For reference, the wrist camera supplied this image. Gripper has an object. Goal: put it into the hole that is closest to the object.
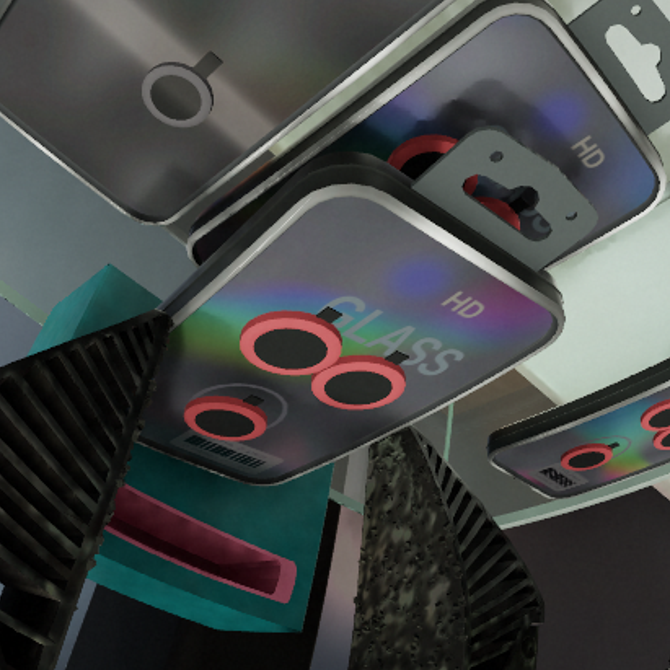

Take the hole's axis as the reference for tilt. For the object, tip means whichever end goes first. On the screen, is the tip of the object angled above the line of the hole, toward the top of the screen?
No
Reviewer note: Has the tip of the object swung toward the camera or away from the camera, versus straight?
The tip has swung 3° away from the camera.
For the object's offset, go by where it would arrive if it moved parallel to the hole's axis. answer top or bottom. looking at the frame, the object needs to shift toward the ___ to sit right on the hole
bottom
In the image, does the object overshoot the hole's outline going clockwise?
No.
